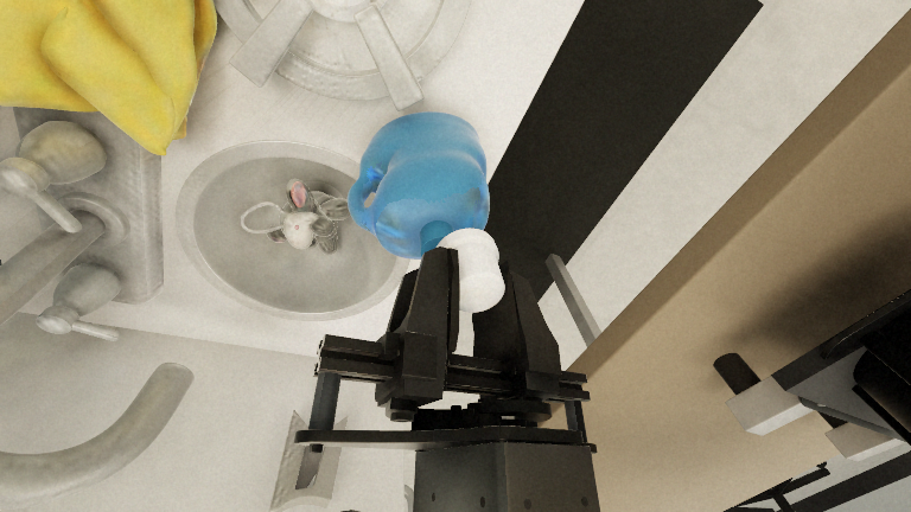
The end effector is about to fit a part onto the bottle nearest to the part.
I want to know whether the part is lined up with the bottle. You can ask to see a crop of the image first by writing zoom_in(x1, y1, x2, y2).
zoom_in(400, 180, 550, 330)
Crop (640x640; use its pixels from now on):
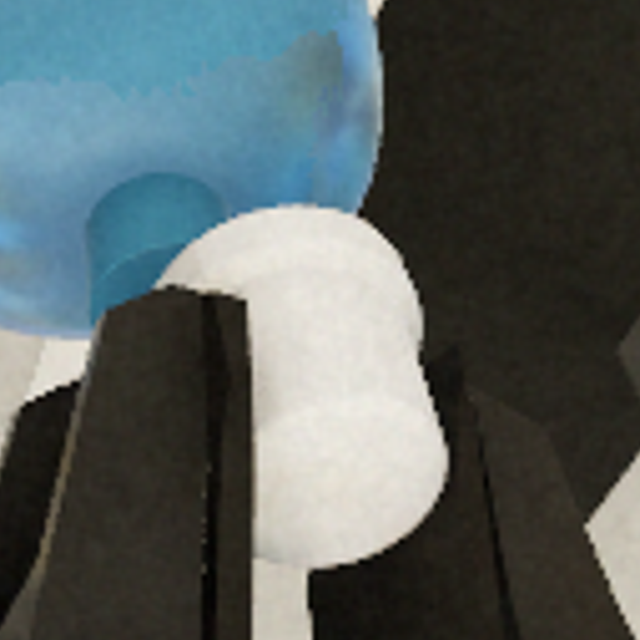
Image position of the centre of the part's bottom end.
(276,313)
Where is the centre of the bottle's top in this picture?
(170,311)
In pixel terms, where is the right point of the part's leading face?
(406,283)
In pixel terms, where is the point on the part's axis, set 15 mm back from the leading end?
(312,422)
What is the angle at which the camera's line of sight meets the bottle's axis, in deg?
38°
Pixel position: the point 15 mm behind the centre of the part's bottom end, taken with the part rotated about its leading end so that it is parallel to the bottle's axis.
(300,419)
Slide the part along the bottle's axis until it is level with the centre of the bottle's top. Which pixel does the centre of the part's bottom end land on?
(273,299)
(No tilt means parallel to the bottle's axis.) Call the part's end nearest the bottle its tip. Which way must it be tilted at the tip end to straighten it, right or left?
right
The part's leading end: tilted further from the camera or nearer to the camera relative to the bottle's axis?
Nearer
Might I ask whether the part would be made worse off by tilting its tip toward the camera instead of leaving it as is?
Yes
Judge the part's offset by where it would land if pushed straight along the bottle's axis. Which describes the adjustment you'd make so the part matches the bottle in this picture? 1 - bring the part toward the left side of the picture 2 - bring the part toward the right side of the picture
1
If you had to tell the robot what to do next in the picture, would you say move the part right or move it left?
I'd say move it left.
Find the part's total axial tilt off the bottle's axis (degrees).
4°
